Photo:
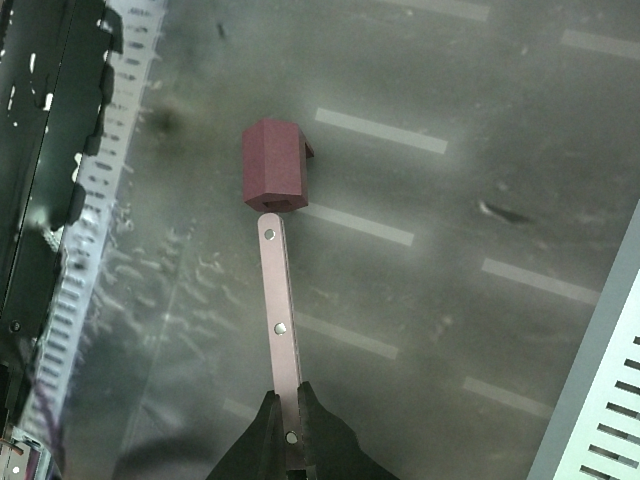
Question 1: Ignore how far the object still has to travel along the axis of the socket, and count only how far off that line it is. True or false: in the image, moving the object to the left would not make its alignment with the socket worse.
False
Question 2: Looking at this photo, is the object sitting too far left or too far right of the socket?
It's sitting too far left.
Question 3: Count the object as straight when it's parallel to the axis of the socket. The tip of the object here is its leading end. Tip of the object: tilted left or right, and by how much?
Left by 4°
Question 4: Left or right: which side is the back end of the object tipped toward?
Right
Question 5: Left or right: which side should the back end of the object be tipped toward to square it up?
Left
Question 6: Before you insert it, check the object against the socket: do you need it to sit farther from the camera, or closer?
Closer
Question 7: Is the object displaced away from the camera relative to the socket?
Yes
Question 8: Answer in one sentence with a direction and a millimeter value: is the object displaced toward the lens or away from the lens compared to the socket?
It is displaced 8.2 mm away from the lens.
